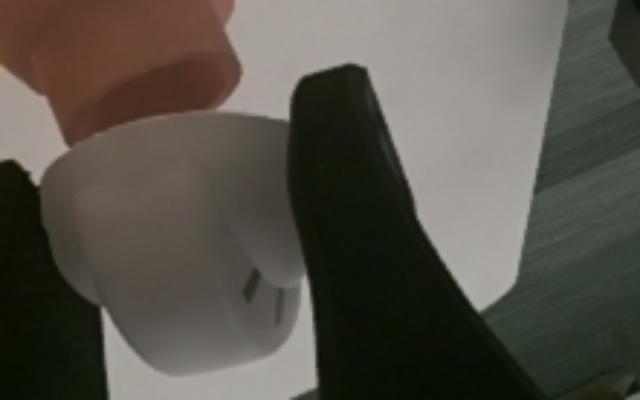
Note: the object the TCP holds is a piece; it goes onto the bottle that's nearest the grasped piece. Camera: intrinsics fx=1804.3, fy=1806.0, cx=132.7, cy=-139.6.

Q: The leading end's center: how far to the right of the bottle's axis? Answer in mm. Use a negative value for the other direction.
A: 0.2
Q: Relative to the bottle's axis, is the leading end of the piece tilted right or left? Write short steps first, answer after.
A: Leading end at (183, 166)
10 mm back along its center line: (196, 265)
If it were straight, that would be at (224, 258)
The difference has a component of 28.8 px left
At about 10.59 px/mm, that's 28.8 / 10.59 = 2.7 mm
Its back end leans asin(2.7 / 10) = 16° that way, so its leading end points right
Answer: Right
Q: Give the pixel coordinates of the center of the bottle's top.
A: (154, 105)
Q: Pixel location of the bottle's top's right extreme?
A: (242, 65)
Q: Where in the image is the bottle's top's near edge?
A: (137, 67)
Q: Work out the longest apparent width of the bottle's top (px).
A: 195
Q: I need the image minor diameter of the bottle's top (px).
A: 77
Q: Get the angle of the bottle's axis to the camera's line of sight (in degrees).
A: 67
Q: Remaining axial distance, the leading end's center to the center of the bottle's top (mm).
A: 6.5 mm
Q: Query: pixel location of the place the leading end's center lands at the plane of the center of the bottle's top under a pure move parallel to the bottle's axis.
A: (158, 110)
